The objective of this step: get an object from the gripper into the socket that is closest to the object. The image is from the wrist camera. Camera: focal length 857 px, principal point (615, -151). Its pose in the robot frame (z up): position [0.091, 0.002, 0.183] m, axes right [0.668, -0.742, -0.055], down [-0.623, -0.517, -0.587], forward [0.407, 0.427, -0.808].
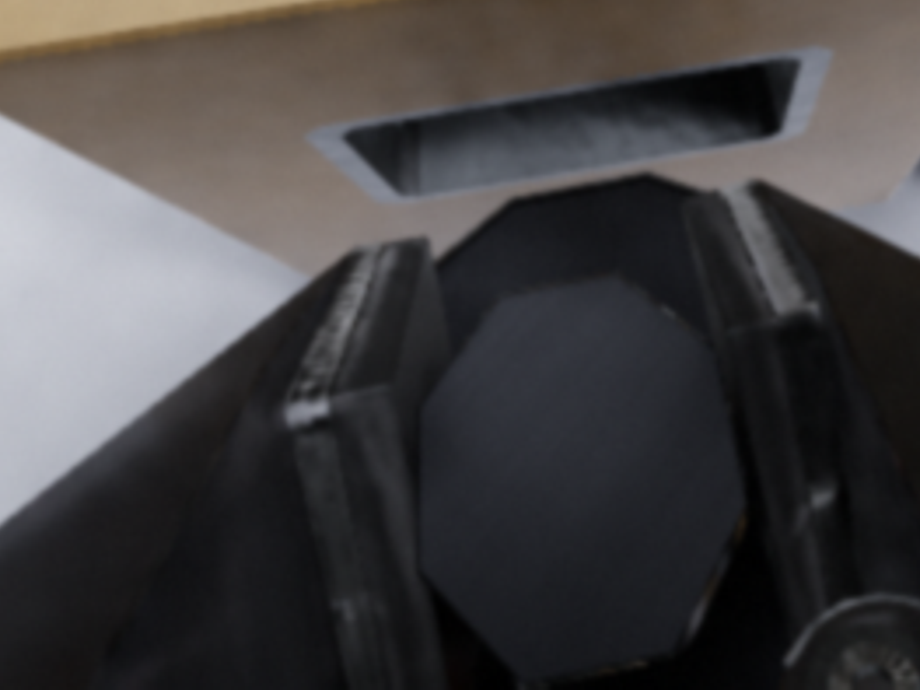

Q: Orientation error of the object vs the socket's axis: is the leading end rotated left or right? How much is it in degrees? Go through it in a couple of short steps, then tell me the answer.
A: Leading end at (592, 223)
30 mm back along its center line: (633, 528)
If it were straight, that would be at (630, 529)
The difference has a component of 3.9 px right
At about 9.88 px/mm, that's 3.9 / 9.88 = 0.4 mm
Its back end leans asin(0.4 / 30) = 1° that way, so its leading end points left
Final answer: 1° left

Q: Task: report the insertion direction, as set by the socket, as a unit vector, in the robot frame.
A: [0.64, 0.77, 0.00]

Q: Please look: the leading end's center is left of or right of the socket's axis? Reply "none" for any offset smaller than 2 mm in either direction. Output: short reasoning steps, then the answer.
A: Leading end at (592, 223), socket at (583, 134)
Gap along the axis ≈ 11.0 mm
Pushed straight in, it lands at (582, 135)
Its miss has a component of 1.6 px left
Scale that way ≈ 7.65 px/mm
Offset = 1.6 / 7.65 = 0.2 mm
Final answer: none

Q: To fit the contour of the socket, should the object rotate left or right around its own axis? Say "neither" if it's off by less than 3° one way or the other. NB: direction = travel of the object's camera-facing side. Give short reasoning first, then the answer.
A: Across its leading end, its midline runs from (510, 239) to (675, 207)
Matched to the socket, that would run from (509, 239) to (675, 207)
So it's rolled about 1° left
Final answer: neither

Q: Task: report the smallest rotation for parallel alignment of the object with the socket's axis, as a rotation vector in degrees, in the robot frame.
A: [5, -4, -1]

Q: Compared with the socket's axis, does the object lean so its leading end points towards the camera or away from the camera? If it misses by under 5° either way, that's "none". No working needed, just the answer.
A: away

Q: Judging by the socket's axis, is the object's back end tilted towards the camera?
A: yes

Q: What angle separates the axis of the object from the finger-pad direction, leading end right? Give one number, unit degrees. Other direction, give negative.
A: 0

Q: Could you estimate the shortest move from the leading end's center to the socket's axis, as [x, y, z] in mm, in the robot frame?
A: [0.2, -0.1, 0.3]
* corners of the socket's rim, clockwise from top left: (334, 131), (803, 54), (779, 136), (403, 199)
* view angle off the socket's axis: 72°
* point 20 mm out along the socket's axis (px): (604, 303)
